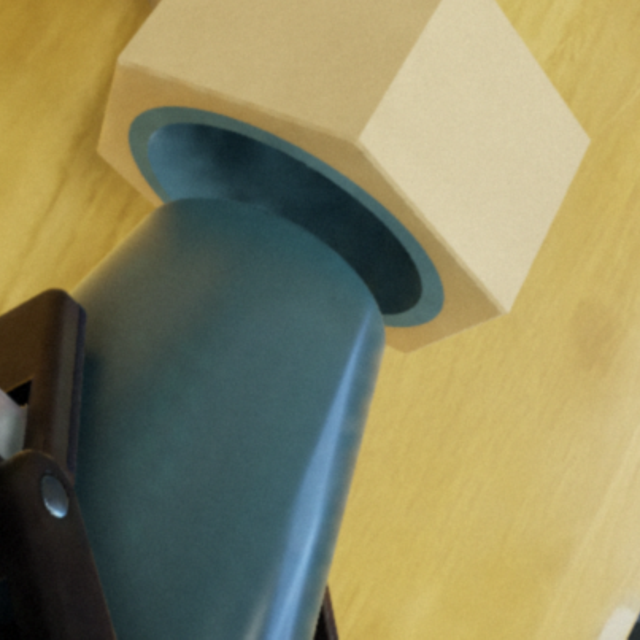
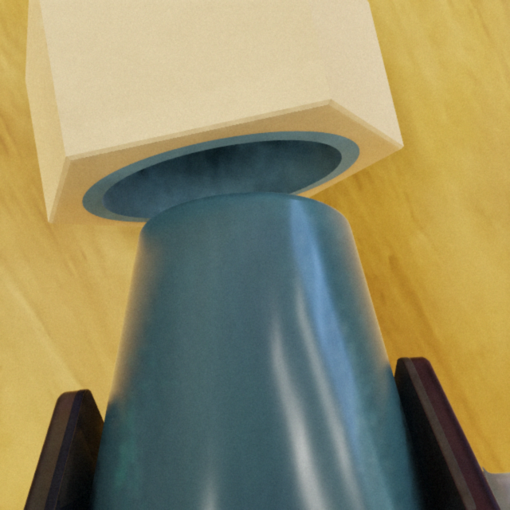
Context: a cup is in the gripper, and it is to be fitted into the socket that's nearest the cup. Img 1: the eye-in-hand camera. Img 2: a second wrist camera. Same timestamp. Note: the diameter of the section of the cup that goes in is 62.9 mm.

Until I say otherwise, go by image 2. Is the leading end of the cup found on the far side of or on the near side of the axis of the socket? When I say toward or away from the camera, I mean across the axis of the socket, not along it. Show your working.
Image 2: leading end at (245, 235), socket at (224, 186)
Image 1: leading end at (259, 292), socket at (279, 225)
Let g be the gap along the axis, d the offset away from image 2's camera, and s the offset to the right in image 2
s ≈ 2.9 mm
In image 2 it looks 13.5 mm out along the axis: 0.97 g + 0.25 d = 13.5
In image 1 it looks 3.6 mm across the axis (right is positive): -0.6 d + 0.8 s = 3.6
Solving: g = 14.5 mm, d = -2.1 mm
Final answer: near side
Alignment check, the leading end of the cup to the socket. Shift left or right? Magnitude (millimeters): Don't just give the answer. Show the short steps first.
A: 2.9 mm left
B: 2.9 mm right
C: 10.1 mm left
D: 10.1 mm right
Leading end at (245, 235), socket at (224, 186)
Gap along the axis ≈ 14.5 mm
Pushed straight in, it lands at (234, 182)
Its miss has a component of 10.6 px right
Scale that way ≈ 3.69 px/mm
Offset = 10.6 / 3.69 = 2.9 mm
Final answer: A
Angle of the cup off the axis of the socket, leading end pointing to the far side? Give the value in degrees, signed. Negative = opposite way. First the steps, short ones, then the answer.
If it were straight, the cup would be seen about 82° from end-on
It's seen about 69° from end-on
Its rear end leans 82 - 69 = 13° to the near side, so its leading end points to the far side
Final answer: 13
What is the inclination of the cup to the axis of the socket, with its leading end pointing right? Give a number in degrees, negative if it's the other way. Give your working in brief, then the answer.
Leading end at (245, 235)
50 mm back along its center line: (255, 436)
If it were straight, that would be at (284, 425)
The difference has a component of 29.7 px left
At about 4.11 px/mm, that's 29.7 / 4.11 = 7.2 mm
Its rear end leans asin(7.2 / 50) = 8° that way, so its leading end points right
Final answer: 8
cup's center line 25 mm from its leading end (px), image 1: (203, 391)
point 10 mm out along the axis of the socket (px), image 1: (255, 264)
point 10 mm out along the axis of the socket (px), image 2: (231, 222)
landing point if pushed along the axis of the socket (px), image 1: (294, 234)
